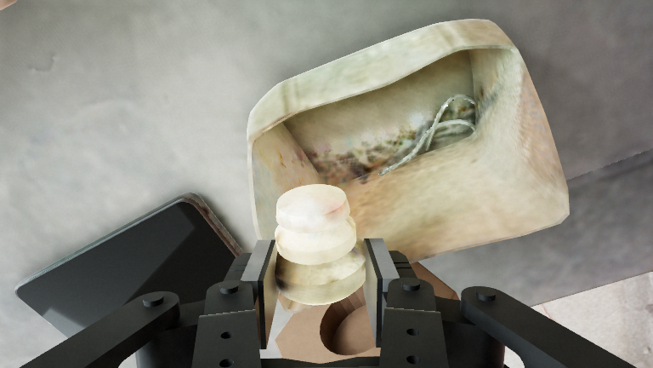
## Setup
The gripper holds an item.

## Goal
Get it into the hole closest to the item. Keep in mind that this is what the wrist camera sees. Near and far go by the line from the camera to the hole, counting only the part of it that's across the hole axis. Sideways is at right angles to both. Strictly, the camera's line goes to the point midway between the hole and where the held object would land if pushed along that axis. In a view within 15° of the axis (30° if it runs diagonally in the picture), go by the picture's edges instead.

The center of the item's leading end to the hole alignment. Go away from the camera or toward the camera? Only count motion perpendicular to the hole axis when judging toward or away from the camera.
away
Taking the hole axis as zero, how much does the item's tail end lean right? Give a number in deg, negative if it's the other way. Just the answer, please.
20.6
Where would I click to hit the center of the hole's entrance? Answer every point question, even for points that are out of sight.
(358, 317)
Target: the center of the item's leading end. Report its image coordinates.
(321, 280)
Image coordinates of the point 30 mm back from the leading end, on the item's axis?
(312, 211)
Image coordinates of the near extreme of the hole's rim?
(376, 345)
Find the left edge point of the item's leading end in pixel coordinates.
(282, 292)
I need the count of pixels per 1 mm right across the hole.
2.1
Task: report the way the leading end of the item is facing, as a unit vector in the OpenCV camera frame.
[0.10, 0.90, 0.42]
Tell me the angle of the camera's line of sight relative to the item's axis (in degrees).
52.5°
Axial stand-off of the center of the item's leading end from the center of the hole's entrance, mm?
44.8 mm
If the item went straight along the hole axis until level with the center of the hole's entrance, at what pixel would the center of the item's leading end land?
(368, 353)
